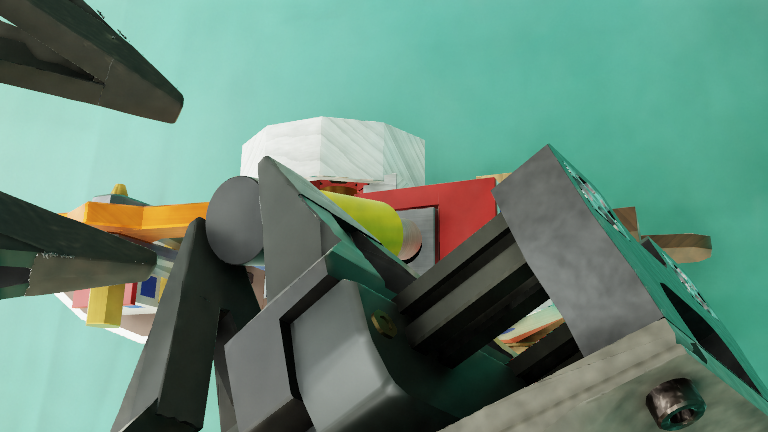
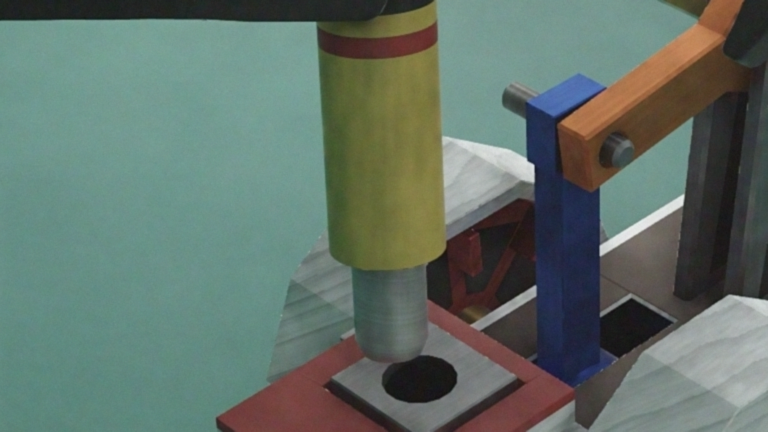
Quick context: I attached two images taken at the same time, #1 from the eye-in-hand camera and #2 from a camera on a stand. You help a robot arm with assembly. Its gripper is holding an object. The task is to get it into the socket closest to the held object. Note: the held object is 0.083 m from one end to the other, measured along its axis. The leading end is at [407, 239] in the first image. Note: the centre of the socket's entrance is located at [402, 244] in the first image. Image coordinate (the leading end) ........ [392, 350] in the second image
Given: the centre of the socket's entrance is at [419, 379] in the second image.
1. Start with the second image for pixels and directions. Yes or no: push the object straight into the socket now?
No. Tilt the object's tail end 14° to the near side, pivoting on its leading end. Move the object 4.9 mm right and 2.8 mm to the far side. Then slide it straight in.
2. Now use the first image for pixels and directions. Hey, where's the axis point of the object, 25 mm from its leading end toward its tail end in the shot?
[366, 234]
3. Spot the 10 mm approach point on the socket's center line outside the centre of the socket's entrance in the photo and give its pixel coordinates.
[391, 237]
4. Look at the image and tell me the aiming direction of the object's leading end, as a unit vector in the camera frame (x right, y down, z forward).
[0.53, 0.08, 0.85]
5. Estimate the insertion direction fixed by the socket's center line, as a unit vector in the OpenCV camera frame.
[0.38, 0.27, 0.88]
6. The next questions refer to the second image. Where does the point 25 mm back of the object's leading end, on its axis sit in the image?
[386, 228]
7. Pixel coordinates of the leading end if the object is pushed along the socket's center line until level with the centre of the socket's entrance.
[395, 389]
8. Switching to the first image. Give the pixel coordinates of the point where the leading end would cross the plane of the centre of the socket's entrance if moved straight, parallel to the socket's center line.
[416, 246]
